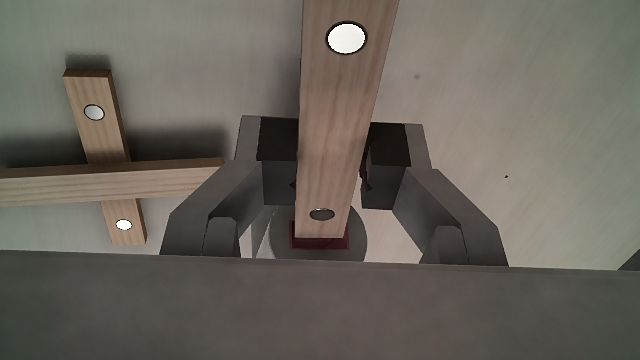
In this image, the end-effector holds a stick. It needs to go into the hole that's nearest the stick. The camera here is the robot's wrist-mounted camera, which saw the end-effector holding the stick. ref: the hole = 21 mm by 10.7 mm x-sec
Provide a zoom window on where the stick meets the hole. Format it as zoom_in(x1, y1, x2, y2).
zoom_in(230, 80, 430, 280)
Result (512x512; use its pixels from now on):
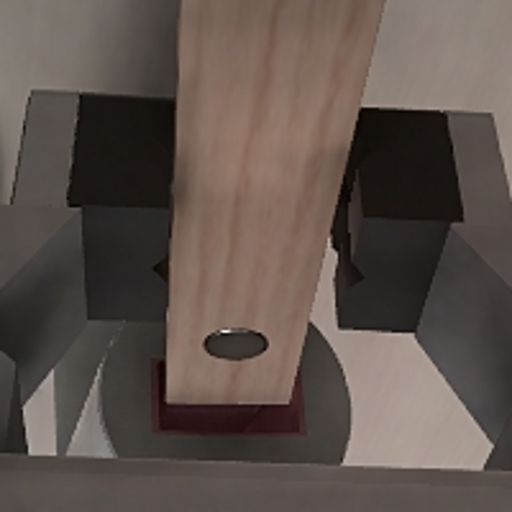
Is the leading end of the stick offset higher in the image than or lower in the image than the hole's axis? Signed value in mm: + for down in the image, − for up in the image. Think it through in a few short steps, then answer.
Leading end at (227, 381), hole at (228, 397)
Gap along the axis ≈ 5.9 mm
Pushed straight in, it lands at (217, 395)
Its miss has a component of 1.1 px up in the image
Scale that way ≈ 6.43 px/mm
Offset = 1.1 / 6.43 = 0.2 mm
Answer: -0.2
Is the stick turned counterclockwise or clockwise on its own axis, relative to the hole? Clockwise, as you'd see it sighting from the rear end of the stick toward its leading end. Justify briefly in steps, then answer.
Across its leading end, its midline runs from (165, 381) to (288, 382)
Matched to the hole, that would run from (165, 384) to (288, 379)
So it's rolled about 4° clockwise
Answer: Clockwise
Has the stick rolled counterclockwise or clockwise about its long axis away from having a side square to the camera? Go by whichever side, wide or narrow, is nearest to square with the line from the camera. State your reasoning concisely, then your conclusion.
Across its leading end, its midline runs from (165, 381) to (288, 382)
Square to the camera, that would run from (166, 374) to (288, 389)
So it's rolled about 7° counterclockwise
Answer: Counterclockwise
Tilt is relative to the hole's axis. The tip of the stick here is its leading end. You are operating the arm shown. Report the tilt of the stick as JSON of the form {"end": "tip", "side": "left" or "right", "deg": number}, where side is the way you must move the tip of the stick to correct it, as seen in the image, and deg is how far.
{"end": "tip", "side": "left", "deg": 10}
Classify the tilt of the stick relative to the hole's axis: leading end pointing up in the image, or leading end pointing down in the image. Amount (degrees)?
Down, 6 degrees
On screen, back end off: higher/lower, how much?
Higher, 6°
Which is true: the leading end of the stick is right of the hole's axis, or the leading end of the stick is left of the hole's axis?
Left
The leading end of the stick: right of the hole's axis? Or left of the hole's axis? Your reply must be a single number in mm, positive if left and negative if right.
+1.6
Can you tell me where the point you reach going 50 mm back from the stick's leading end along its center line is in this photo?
(253, 166)
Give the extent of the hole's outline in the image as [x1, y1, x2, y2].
[157, 361, 300, 433]
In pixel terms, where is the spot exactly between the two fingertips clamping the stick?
(256, 136)
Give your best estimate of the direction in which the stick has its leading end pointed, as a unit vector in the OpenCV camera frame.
[-0.06, 0.55, 0.83]
